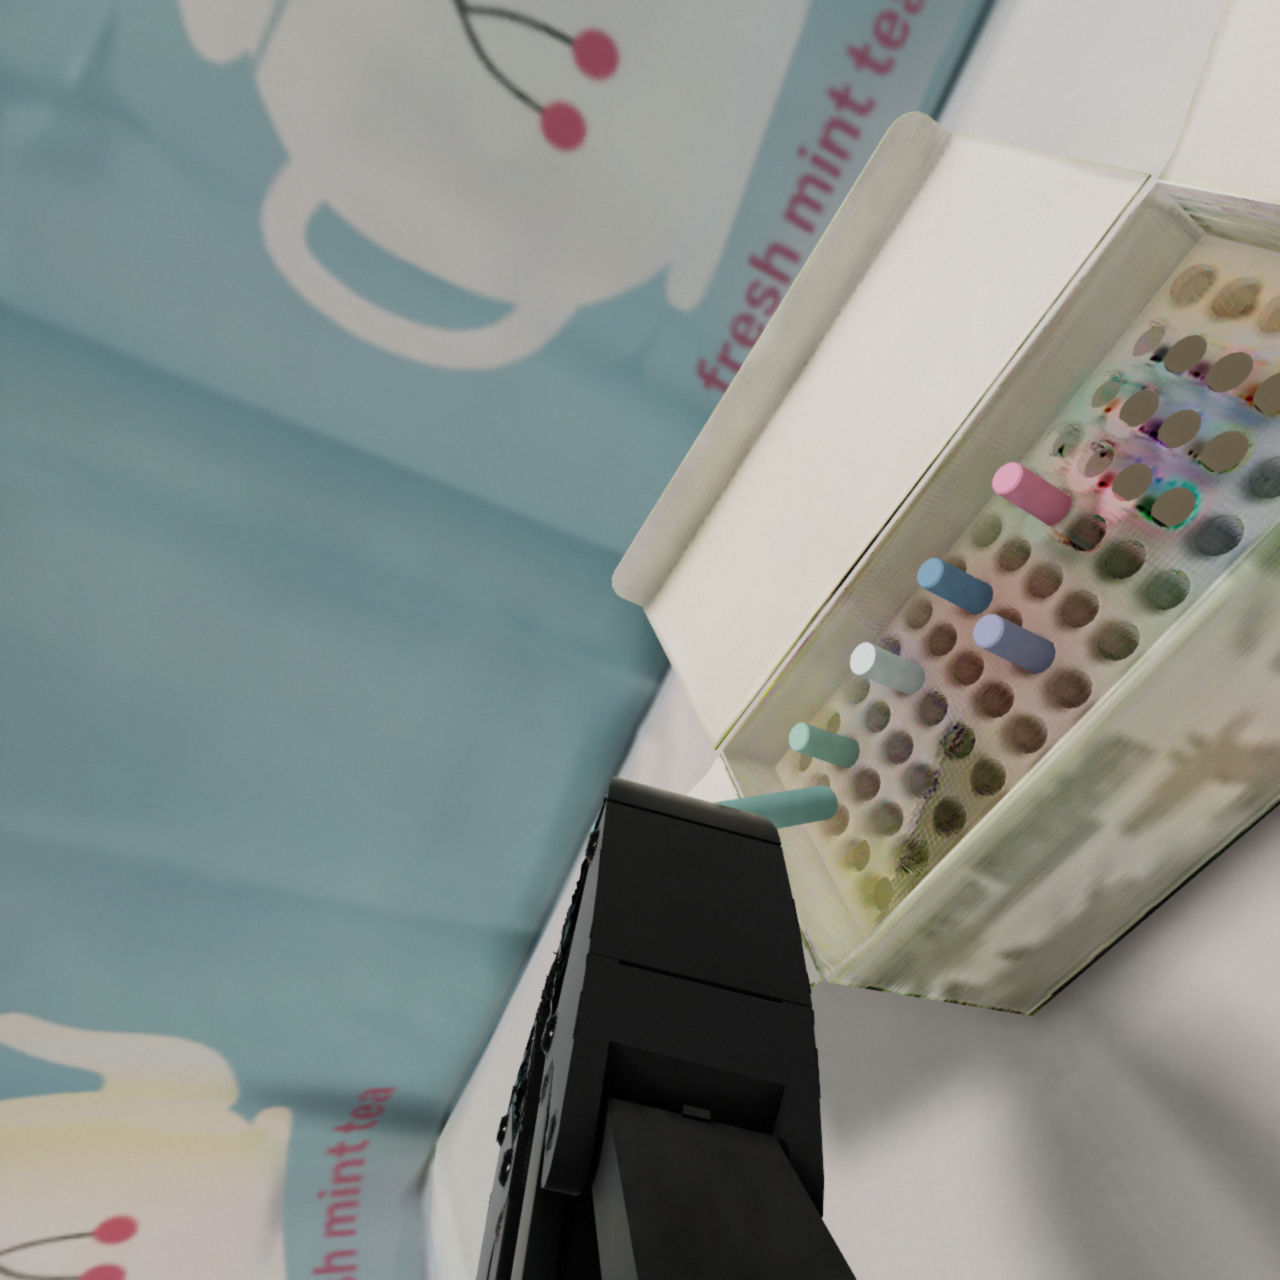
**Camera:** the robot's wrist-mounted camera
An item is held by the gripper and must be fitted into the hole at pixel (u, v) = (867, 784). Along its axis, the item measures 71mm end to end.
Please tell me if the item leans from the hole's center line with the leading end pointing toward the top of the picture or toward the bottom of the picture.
Up
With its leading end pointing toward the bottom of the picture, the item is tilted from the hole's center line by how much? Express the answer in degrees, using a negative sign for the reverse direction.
-16
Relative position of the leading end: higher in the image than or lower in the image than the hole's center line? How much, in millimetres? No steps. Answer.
Lower, 8 mm
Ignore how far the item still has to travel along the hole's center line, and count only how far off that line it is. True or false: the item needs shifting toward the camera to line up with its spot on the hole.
False
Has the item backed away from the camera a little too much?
No
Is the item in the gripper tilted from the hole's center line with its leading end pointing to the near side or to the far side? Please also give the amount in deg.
Far side, 11°
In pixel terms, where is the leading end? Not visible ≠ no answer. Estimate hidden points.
(824, 802)
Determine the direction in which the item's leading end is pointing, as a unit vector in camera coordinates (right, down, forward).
[0.77, 0.01, 0.63]
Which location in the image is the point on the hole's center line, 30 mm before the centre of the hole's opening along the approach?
(782, 756)
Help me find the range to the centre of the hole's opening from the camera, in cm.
23.6 cm
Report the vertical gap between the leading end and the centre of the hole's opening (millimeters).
15 mm
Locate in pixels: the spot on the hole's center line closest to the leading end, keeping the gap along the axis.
(826, 770)
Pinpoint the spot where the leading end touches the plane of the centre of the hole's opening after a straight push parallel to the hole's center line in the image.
(866, 815)
